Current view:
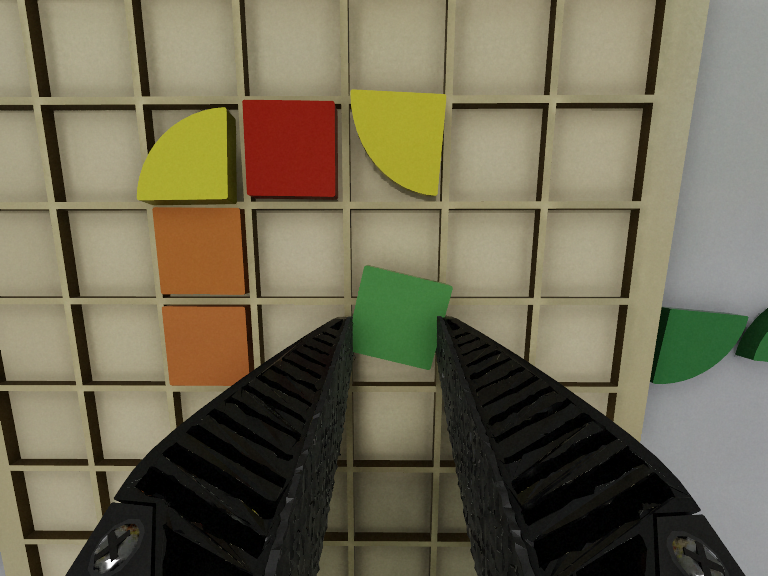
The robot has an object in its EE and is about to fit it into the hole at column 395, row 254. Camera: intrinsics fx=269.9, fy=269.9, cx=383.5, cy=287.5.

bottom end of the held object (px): (397, 315)
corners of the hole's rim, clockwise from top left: (349, 208), (442, 208), (439, 298), (350, 298)
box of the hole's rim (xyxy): [349, 208, 442, 298]
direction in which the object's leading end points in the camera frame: [0.03, -0.14, 0.99]
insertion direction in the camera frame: [0.01, -0.13, 0.99]
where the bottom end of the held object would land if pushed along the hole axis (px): (397, 313)
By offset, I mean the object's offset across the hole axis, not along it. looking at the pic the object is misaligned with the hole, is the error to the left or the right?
to the right
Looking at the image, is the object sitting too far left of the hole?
No
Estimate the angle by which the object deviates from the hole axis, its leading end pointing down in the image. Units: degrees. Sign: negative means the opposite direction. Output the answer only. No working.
0
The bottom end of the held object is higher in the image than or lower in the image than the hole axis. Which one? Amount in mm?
lower, 19 mm
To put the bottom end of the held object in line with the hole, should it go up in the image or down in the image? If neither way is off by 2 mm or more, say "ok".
up
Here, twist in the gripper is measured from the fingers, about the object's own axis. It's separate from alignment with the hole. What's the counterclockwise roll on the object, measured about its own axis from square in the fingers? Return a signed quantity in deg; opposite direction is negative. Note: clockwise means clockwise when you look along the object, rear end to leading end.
-14
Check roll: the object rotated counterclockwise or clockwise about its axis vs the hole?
clockwise
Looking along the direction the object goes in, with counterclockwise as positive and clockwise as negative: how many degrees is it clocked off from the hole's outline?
-13°
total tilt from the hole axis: 2°
